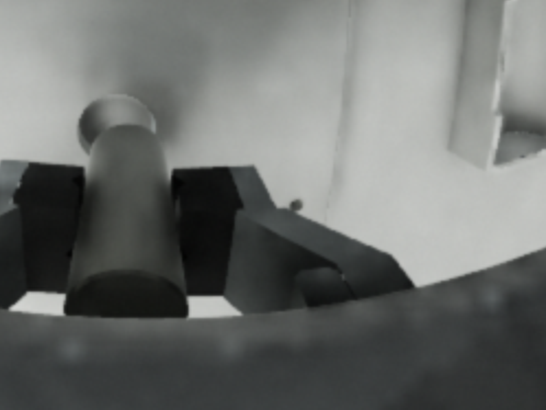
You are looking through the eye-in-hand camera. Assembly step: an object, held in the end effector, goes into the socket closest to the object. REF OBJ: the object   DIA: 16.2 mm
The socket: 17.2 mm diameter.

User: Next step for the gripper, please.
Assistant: Tilt the object's rear end 5° right, pivoting on its leading end. Move the object 1.6 mm left and 3.8 mm to the near side. Then guide it straight in.
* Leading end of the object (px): [127, 156]
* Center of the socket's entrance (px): [116, 131]
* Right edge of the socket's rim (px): [155, 125]
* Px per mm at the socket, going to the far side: 4.1
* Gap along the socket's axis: 6.6 mm
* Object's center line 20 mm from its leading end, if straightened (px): [136, 202]
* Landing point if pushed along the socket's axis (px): [125, 145]
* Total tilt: 5°
